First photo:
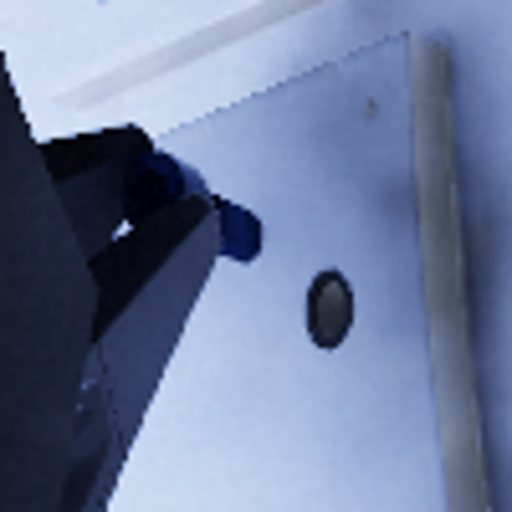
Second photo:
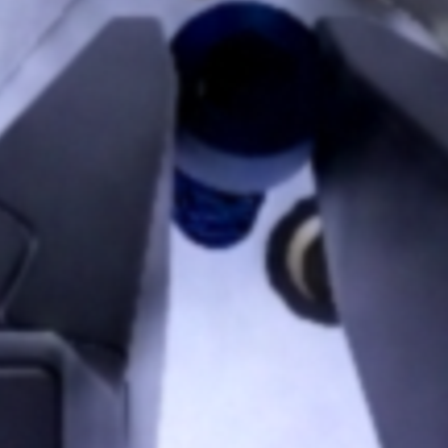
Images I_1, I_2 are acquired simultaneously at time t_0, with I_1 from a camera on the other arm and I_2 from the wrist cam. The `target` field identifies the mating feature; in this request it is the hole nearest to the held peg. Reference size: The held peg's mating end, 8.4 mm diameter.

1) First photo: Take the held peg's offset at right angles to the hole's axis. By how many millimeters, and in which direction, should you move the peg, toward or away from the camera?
6.3 mm toward the camera
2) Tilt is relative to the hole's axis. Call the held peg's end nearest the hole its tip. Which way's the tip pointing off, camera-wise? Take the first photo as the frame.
Away from the camera.
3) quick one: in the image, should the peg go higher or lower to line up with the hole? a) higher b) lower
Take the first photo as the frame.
b
